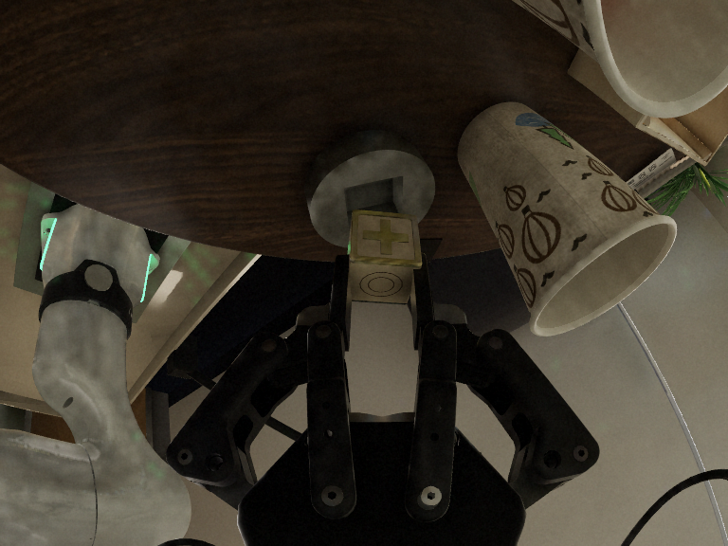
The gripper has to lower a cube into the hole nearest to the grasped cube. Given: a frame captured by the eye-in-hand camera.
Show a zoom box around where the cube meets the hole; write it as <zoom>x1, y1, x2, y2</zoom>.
<zoom>250, 120, 490, 360</zoom>
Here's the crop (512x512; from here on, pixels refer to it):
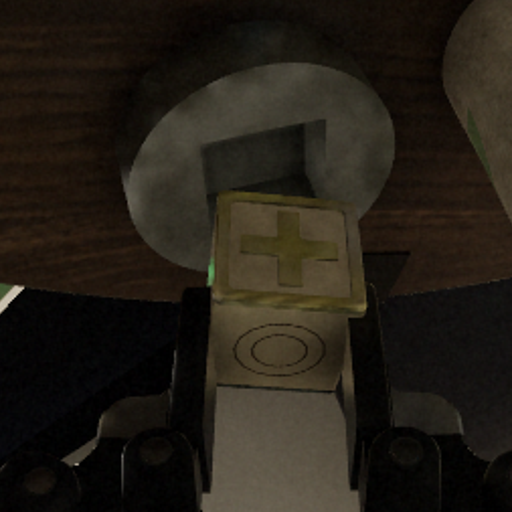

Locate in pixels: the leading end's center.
[277, 243]

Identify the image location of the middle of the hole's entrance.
[266, 180]

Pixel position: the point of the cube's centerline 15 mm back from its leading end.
[278, 296]

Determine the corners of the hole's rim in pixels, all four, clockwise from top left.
[199, 144], [326, 118], [323, 212], [211, 239]

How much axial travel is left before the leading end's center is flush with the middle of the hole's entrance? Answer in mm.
31.0 mm

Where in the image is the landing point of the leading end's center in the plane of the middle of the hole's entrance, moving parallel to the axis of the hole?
[241, 155]

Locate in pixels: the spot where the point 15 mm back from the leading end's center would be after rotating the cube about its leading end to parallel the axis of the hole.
[297, 293]

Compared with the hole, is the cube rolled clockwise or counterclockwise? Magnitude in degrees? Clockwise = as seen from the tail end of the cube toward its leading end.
Clockwise, 9.3°

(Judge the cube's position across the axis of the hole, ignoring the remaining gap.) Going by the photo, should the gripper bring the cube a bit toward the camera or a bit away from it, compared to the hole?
A bit away from the camera, 11.8 mm.

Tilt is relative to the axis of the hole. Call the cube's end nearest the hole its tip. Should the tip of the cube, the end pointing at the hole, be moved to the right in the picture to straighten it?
No

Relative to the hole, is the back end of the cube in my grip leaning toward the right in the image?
No

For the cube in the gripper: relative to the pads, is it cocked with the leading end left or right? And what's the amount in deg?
Left, 0.1°

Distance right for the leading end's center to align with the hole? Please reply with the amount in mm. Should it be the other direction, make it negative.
3.4

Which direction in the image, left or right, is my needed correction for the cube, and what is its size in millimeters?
Right, 3.4 mm

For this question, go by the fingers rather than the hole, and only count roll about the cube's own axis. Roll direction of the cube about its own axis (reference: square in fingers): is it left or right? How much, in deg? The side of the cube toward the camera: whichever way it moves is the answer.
Right, 8.3°
